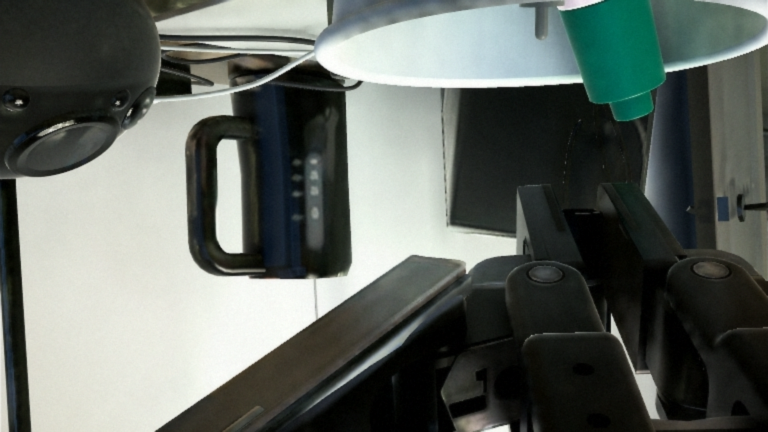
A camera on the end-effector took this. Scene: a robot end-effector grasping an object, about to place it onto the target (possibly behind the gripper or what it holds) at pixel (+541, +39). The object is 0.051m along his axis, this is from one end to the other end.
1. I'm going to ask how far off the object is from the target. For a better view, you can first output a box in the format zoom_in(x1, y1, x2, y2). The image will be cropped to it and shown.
zoom_in(420, 0, 750, 330)
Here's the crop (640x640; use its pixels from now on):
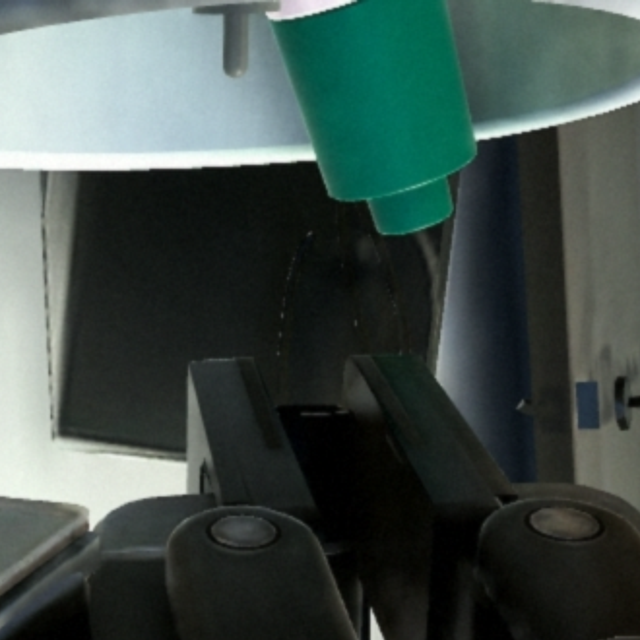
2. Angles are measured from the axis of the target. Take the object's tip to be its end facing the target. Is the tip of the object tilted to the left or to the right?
The tip is tilted to the right.
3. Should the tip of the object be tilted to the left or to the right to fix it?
The tip should be tilted to the left.
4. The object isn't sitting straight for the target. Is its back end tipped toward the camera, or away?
Away
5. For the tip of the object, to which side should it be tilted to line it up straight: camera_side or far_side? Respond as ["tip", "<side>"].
["tip", "far_side"]
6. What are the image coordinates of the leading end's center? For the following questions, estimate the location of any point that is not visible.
(299, 409)
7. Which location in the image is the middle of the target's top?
(236, 76)
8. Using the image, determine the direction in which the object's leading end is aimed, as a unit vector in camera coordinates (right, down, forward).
[-0.04, -0.99, -0.09]
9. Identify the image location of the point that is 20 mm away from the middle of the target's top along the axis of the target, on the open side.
(245, 268)
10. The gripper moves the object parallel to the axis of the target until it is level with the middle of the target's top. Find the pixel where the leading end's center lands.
(283, 72)
